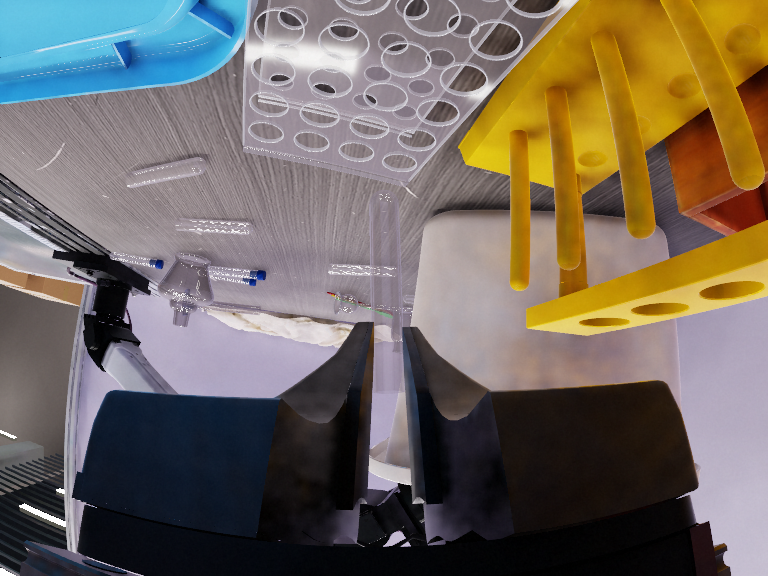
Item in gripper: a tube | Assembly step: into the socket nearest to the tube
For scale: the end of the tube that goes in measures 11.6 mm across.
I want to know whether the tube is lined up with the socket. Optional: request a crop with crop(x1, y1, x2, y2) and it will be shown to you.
crop(300, 110, 480, 290)
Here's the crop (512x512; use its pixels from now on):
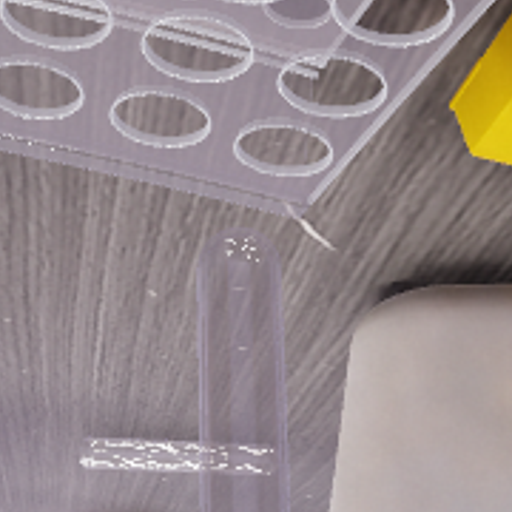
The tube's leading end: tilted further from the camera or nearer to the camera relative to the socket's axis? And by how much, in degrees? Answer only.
Nearer, 4°
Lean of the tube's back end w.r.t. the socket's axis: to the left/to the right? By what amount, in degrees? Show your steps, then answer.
Leading end at (238, 230)
30 mm back along its center line: (243, 437)
If it were straight, that would be at (215, 432)
The difference has a component of 28.9 px to the right
At about 7.53 px/mm, that's 28.9 / 7.53 = 3.8 mm
Its back end leans asin(3.8 / 30) = 7° that way, so its leading end points to the left
Final answer: Right, 7°
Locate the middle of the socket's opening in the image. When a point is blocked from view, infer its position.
(283, 152)
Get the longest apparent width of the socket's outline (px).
93 px
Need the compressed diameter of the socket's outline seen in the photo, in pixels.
47 px
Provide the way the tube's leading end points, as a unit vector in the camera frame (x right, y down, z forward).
[-0.02, -0.99, 0.15]
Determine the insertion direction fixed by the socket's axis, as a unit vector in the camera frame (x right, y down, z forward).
[0.10, -0.97, 0.23]
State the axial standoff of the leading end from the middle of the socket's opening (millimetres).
13.8 mm
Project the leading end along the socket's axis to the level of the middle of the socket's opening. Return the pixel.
(248, 147)
